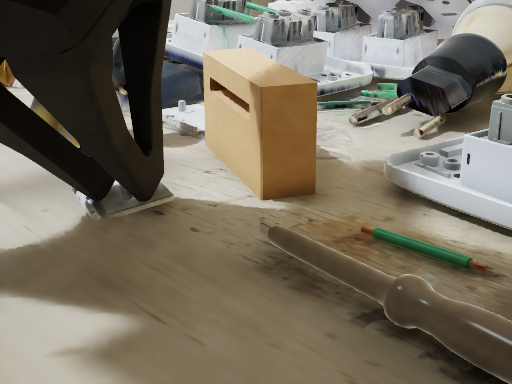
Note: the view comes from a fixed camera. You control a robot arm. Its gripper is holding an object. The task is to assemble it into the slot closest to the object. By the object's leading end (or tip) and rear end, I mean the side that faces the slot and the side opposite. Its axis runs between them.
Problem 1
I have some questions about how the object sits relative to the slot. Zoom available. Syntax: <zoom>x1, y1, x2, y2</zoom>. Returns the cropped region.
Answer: <zoom>50, 70, 330, 350</zoom>
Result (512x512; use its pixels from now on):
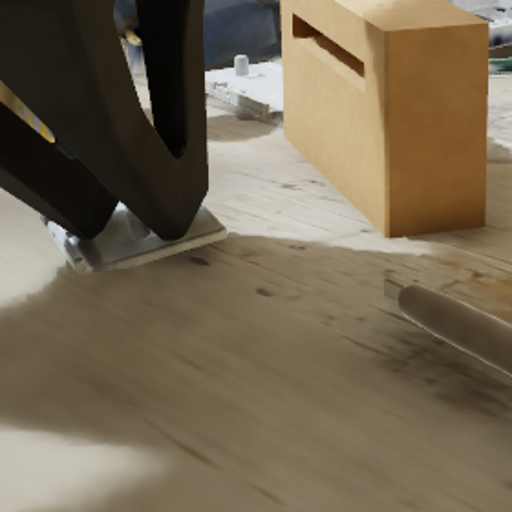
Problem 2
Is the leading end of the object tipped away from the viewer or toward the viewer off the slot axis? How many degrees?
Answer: 1° away
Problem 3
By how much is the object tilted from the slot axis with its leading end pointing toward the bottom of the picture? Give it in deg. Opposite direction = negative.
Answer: -9
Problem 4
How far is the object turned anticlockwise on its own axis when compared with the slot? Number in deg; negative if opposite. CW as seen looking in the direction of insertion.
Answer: 0
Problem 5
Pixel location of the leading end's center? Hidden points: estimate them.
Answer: [193, 196]
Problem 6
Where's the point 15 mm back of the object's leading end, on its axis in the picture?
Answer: [115, 218]
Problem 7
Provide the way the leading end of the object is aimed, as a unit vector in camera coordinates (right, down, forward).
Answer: [0.91, -0.27, 0.31]
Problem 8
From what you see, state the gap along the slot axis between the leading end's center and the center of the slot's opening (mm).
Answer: 29
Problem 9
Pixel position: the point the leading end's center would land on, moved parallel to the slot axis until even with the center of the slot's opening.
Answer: [344, 179]
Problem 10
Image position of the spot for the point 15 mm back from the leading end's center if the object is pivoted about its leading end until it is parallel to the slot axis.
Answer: [112, 204]
